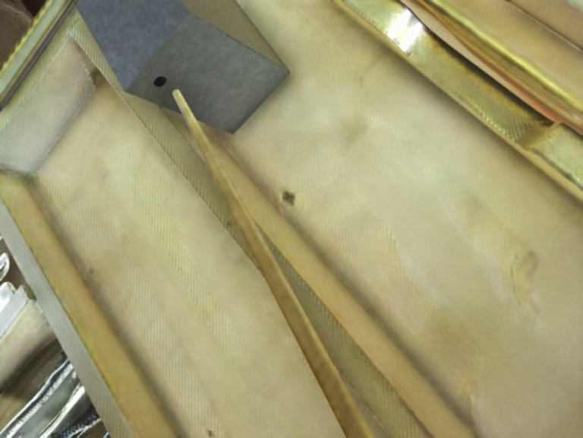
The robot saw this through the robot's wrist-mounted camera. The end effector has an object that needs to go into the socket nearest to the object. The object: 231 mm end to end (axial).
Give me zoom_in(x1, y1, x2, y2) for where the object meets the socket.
zoom_in(110, 40, 210, 140)
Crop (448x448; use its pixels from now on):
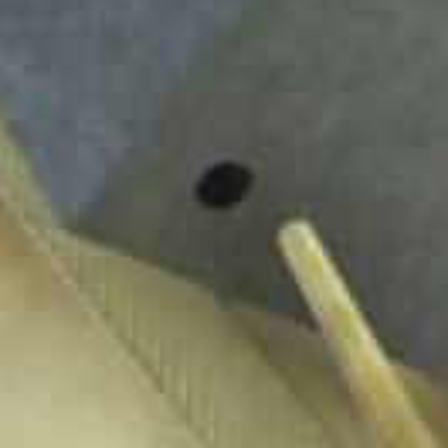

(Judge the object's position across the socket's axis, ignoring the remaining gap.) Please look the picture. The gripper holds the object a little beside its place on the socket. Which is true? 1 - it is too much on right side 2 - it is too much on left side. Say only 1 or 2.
1

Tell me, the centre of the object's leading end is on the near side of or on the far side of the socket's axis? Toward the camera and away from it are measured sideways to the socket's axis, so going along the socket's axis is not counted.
Near side

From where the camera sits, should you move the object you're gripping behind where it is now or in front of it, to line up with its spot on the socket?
Behind

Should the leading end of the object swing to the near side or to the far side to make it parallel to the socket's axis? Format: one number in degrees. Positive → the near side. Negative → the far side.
0

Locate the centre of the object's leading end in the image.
(294, 233)

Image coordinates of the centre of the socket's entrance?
(223, 185)

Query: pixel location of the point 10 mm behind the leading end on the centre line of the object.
(337, 314)

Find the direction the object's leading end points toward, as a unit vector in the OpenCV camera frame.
[-0.45, -0.77, 0.45]

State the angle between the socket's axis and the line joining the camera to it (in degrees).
47°

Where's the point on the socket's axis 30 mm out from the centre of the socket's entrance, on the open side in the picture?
(365, 418)

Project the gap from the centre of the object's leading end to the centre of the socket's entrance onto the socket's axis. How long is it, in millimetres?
10.1 mm

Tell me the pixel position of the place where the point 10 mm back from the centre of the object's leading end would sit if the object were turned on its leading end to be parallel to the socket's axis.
(342, 310)

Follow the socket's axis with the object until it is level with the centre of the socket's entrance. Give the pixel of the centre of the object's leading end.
(247, 158)
